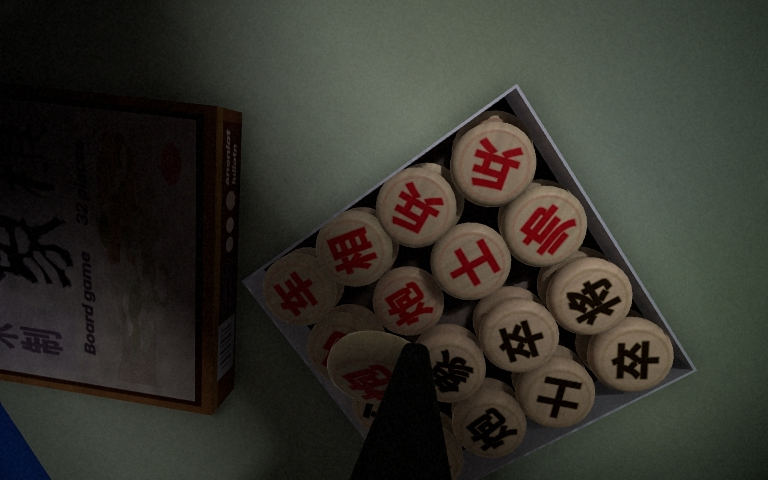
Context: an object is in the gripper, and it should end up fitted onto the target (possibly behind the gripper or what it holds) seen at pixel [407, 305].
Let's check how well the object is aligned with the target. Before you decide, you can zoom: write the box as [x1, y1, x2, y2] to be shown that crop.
[310, 240, 510, 440]
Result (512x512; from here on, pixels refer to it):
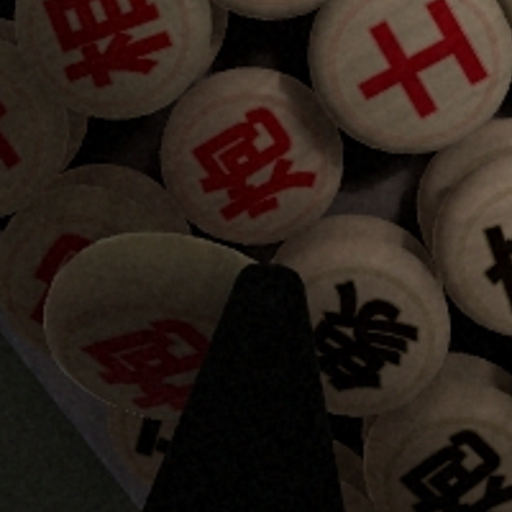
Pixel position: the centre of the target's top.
(250,167)
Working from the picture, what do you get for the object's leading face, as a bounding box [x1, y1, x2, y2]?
[63, 222, 300, 364]
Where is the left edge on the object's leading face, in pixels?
(63,276)
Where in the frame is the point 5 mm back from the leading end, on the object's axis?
(172,341)
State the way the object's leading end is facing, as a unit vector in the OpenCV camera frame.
[0.17, -0.63, 0.76]
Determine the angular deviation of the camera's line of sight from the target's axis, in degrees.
22°
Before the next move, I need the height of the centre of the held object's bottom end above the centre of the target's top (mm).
39 mm
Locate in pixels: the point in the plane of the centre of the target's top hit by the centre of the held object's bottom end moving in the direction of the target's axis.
(209,161)
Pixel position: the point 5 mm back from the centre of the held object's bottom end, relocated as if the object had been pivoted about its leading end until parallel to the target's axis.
(175,323)
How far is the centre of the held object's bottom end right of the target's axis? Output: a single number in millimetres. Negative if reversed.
-6
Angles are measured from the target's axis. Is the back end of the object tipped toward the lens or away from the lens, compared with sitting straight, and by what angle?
Away from the lens, 28°
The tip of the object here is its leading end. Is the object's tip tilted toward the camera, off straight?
Yes.
